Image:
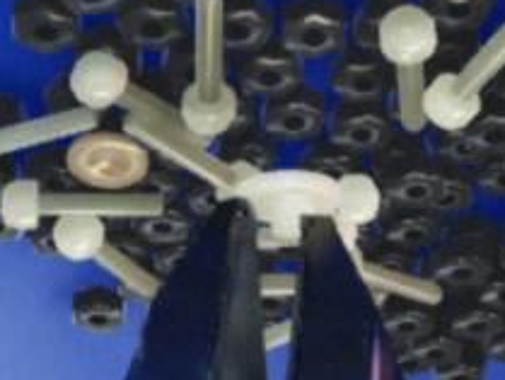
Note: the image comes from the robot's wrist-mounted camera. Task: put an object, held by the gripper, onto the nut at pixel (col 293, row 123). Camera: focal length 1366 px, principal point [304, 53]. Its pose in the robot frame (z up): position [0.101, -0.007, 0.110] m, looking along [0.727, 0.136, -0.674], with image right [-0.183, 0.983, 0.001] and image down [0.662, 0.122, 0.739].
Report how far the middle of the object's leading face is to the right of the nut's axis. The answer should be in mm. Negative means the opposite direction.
-0.6
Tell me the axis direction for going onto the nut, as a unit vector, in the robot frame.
[0.00, 0.00, -1.00]
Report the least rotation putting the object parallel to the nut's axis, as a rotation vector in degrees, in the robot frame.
[4, -14, 0]
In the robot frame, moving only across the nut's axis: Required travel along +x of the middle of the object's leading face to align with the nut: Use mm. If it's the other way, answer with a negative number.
5.2
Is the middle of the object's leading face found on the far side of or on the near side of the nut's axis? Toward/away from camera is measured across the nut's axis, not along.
near side
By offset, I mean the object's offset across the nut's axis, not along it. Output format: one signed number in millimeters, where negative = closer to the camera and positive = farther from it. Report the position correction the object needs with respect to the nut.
5.4
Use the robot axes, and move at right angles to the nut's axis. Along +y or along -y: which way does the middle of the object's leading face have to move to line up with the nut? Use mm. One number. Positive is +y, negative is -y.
1.5
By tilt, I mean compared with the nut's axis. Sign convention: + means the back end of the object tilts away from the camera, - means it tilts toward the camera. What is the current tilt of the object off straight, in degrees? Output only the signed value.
+15
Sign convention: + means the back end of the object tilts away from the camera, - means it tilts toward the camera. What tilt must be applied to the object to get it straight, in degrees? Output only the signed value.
-15
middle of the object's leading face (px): [288, 190]
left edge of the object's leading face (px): [236, 191]
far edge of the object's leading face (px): [287, 209]
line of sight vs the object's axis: 68 degrees
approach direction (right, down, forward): [0.00, -0.74, 0.67]
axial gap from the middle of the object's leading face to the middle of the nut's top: 14.1 mm
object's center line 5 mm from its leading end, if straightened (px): [287, 227]
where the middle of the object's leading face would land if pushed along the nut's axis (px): [288, 94]
